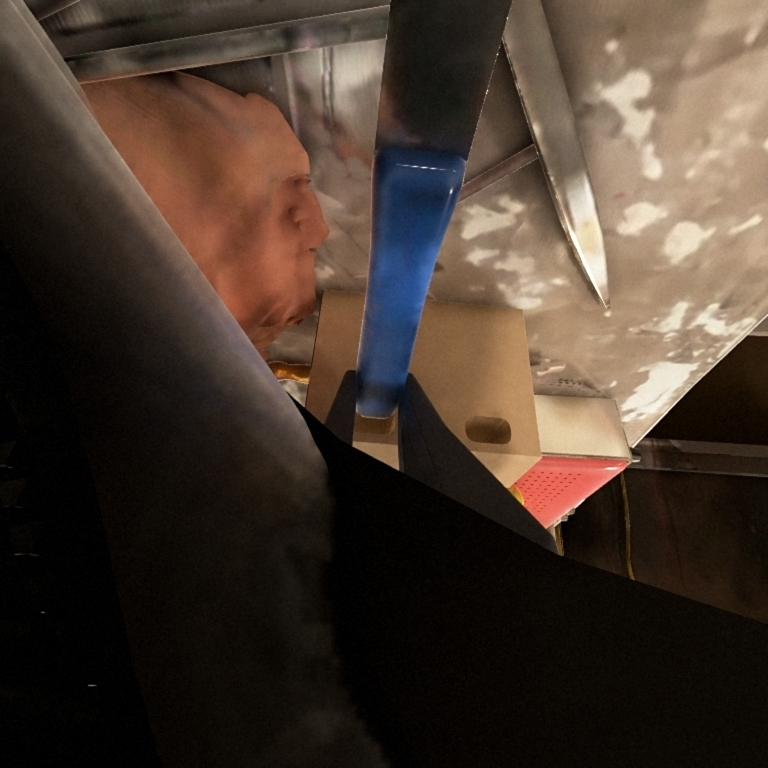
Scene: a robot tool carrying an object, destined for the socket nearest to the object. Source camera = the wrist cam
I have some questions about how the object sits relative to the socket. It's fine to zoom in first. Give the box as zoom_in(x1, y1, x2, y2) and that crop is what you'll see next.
zoom_in(320, 300, 500, 480)
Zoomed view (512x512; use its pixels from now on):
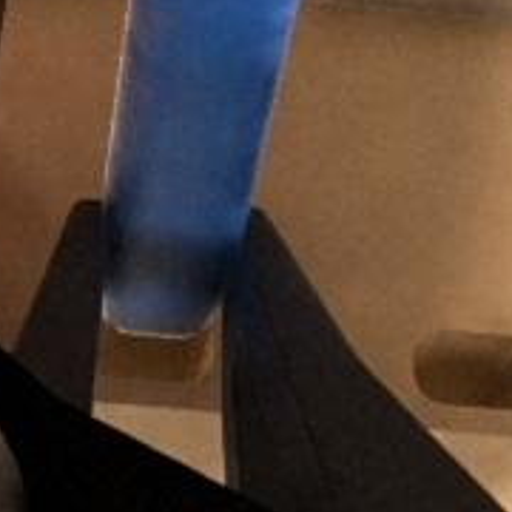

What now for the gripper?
Move the object 1.9 mm away from the camera. Then guide it straight in.

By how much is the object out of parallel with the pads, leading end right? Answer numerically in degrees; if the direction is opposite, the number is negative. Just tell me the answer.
0

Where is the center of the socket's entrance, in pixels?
(146, 340)

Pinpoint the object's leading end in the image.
(154, 319)

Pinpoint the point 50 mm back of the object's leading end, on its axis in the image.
(198, 86)

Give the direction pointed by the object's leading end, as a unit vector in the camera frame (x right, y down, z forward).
[-0.10, 0.49, 0.86]

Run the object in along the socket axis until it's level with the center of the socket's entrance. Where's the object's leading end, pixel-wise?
(148, 353)
